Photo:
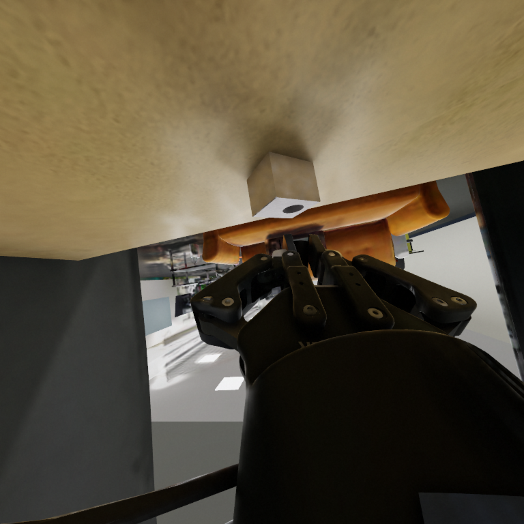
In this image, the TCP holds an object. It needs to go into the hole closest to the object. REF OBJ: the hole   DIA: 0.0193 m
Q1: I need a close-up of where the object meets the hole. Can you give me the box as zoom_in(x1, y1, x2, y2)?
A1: zoom_in(260, 170, 360, 270)
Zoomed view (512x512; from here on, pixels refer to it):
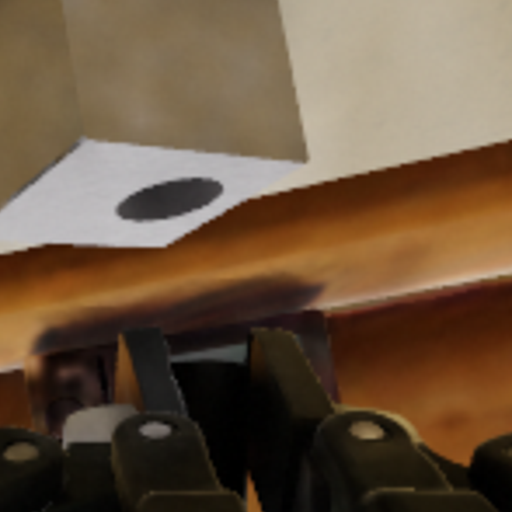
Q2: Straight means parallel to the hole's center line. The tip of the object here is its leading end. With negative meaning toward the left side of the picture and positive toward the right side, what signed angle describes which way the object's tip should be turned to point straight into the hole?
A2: -10°
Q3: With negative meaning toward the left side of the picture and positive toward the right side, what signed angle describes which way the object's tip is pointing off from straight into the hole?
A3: +10°
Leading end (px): [201, 369]
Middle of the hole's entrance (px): [169, 200]
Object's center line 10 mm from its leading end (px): [201, 426]
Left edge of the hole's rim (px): [115, 213]
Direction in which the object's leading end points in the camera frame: [0.02, -0.99, 0.10]
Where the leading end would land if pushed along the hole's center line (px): [171, 200]
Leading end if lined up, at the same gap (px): [199, 370]
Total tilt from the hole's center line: 10 deg
